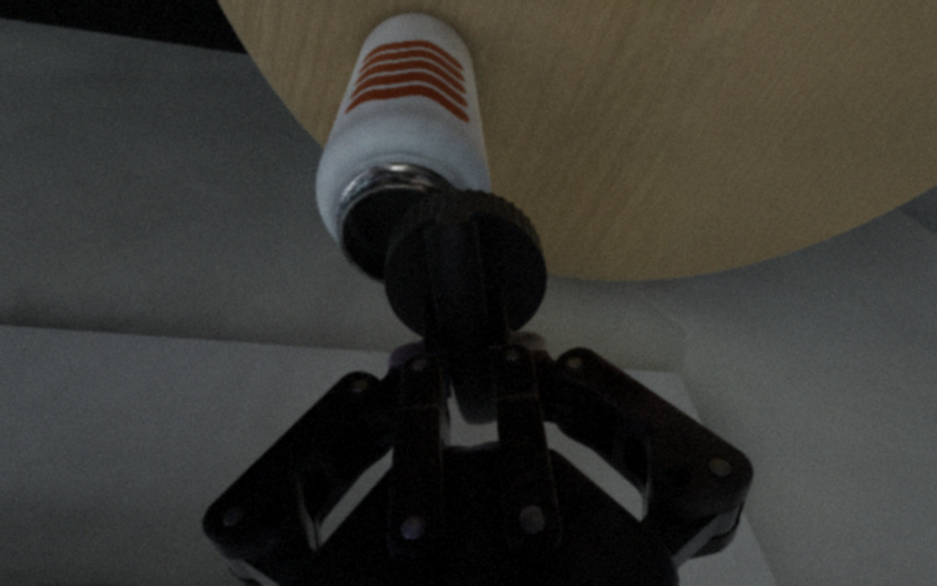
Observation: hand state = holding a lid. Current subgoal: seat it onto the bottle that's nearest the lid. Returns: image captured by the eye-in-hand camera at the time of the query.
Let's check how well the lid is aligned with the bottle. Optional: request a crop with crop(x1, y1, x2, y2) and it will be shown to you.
crop(290, 0, 740, 450)
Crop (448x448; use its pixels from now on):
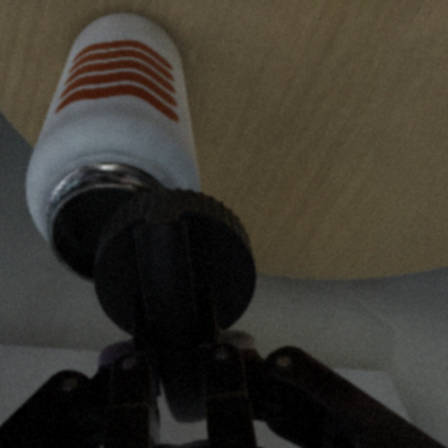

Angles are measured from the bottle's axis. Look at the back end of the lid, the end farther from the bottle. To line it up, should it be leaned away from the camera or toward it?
Away

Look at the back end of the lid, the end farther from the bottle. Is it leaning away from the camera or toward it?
Toward it

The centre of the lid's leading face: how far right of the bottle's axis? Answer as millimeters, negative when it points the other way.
29

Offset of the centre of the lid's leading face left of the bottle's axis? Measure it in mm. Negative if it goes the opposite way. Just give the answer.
-29

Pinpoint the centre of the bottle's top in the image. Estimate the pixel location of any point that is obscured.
[110, 239]

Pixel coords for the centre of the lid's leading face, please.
[174, 258]

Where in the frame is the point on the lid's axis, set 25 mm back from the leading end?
[175, 290]

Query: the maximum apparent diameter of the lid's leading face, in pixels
154

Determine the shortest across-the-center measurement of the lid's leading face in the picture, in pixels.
132

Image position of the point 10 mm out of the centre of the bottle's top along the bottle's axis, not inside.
[109, 252]

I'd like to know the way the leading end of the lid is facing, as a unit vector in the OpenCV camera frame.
[-0.03, -0.57, 0.82]

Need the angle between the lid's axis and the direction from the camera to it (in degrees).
31

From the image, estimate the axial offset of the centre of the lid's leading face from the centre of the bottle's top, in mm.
15

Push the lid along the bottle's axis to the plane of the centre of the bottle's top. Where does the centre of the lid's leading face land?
[173, 239]

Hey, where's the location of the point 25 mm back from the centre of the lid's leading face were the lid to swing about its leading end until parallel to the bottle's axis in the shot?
[176, 295]
